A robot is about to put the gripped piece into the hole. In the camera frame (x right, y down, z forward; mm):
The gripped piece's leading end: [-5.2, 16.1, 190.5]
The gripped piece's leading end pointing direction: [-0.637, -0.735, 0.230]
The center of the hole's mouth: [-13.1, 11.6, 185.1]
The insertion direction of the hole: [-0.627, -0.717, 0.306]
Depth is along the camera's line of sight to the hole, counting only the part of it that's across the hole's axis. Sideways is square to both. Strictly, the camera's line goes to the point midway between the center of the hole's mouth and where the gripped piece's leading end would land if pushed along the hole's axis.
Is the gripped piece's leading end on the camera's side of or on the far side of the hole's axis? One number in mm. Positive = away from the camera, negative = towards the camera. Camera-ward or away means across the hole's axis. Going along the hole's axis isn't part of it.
7.5
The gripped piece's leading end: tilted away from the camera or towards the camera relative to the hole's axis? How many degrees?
towards, 4 deg
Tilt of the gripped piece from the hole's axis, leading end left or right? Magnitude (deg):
0 deg
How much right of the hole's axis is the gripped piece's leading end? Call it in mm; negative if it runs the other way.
3.7
